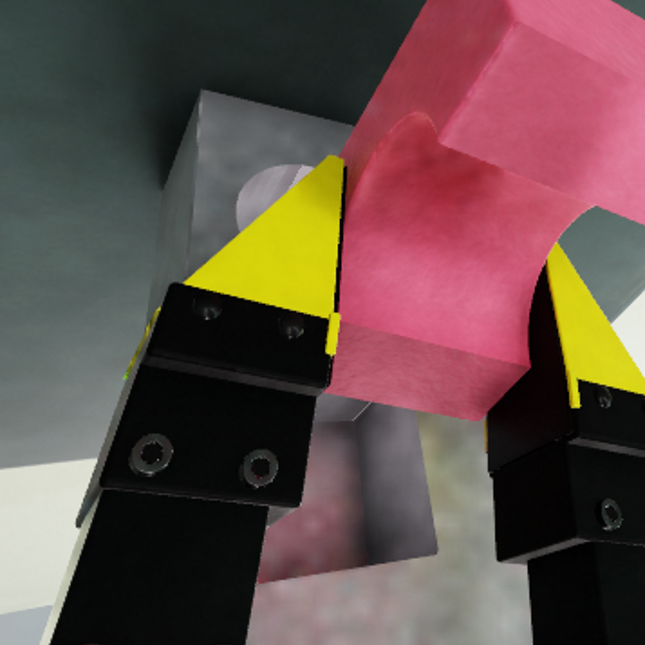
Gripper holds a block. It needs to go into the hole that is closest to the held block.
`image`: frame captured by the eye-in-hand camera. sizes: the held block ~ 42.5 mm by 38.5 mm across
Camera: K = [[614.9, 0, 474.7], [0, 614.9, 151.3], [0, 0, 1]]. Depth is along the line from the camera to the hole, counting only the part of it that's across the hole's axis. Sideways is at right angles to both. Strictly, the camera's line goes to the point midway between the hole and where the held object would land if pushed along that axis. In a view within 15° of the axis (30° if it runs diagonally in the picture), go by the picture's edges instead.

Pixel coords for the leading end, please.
[384, 320]

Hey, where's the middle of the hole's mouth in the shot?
[329, 457]

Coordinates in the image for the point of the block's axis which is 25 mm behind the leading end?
[441, 243]

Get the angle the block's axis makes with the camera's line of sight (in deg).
45°

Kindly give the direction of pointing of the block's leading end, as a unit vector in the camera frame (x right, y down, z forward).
[-0.51, 0.73, 0.46]

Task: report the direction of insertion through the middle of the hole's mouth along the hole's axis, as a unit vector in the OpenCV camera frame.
[-0.51, 0.65, 0.56]

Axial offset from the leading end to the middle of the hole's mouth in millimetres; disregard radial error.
24.7 mm

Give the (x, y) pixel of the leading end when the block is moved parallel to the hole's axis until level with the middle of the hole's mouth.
[338, 373]

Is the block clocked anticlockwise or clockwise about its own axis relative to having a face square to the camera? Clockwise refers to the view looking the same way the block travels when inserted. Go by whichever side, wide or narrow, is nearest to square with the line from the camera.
Anticlockwise

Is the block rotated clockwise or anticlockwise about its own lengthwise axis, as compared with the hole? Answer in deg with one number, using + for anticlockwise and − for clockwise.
-10

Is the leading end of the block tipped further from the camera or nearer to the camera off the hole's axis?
Nearer

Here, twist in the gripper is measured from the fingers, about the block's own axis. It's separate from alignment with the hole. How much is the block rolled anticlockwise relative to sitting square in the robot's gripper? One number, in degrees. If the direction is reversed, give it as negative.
0

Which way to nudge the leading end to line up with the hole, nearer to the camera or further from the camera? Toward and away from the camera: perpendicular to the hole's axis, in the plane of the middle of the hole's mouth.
Nearer

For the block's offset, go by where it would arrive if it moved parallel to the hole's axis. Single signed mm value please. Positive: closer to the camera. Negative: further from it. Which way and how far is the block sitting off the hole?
-15.5

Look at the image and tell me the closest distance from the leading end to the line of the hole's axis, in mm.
19.1 mm
